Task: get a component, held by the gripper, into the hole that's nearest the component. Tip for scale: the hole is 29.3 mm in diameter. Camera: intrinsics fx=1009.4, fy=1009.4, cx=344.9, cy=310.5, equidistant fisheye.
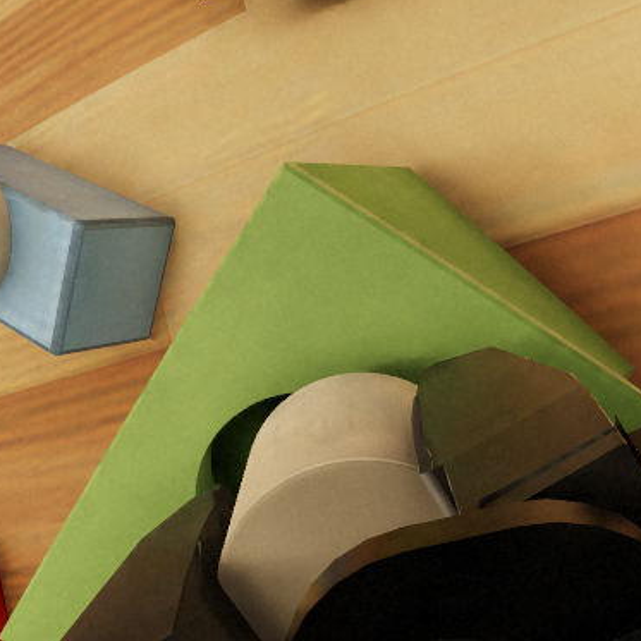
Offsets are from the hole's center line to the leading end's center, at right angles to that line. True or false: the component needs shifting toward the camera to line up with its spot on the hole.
False
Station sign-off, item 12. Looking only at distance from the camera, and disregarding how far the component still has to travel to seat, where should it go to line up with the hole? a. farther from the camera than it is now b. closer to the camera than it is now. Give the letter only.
a
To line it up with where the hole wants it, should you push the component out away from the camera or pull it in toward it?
Push out
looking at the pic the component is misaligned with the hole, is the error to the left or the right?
to the right
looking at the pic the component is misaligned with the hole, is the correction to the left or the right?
to the left
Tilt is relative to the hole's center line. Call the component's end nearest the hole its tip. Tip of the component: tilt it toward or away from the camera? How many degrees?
Away, 4.0°
